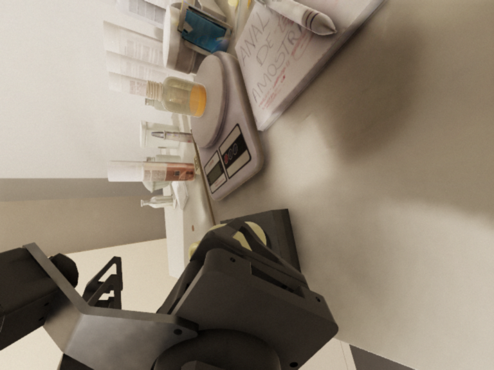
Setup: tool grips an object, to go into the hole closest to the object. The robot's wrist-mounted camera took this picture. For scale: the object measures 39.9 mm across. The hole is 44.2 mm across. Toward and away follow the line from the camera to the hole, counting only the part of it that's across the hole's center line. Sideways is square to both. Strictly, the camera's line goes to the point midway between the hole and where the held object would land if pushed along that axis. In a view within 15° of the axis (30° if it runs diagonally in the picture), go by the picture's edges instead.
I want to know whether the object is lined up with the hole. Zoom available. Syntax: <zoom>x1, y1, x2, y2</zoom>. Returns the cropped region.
<zoom>190, 180, 290, 280</zoom>
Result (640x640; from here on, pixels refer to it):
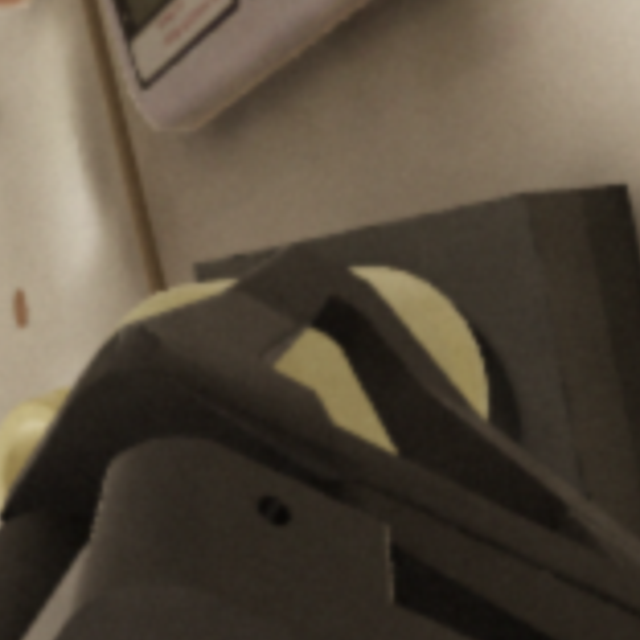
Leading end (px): (387, 389)
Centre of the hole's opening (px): (405, 425)
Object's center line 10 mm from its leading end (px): (352, 397)
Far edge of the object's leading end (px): (298, 418)
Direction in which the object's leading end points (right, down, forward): [0.57, 0.10, 0.82]
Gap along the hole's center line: 5 mm
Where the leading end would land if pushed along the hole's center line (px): (404, 384)
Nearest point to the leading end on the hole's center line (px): (387, 431)
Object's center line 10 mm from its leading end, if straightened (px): (352, 399)
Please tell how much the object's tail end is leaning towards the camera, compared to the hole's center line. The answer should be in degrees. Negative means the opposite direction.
+0.7
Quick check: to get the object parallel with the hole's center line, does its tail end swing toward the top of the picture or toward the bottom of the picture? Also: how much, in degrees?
1.3° down
